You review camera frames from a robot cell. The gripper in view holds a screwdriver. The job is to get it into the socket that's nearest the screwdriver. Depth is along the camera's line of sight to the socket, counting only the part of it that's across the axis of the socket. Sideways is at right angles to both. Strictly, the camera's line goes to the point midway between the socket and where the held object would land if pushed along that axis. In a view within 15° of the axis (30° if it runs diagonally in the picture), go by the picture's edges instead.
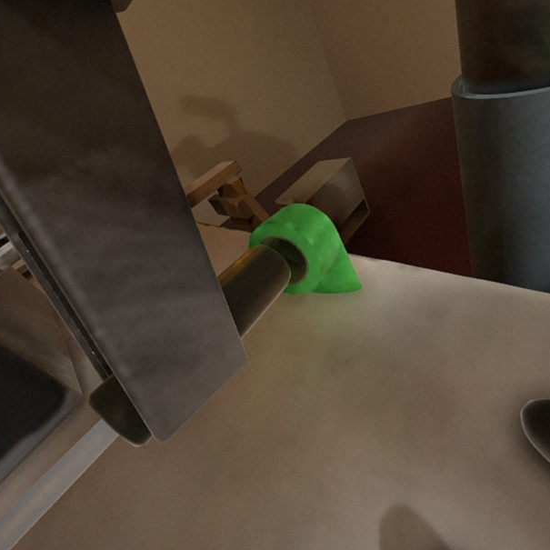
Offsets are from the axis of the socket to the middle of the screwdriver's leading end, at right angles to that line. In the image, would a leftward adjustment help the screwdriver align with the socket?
No
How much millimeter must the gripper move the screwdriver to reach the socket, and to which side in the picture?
2.6 mm to the right
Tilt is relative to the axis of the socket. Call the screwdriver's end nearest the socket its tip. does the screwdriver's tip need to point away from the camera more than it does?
yes
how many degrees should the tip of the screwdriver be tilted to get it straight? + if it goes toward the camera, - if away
-10°
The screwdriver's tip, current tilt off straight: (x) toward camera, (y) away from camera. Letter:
x
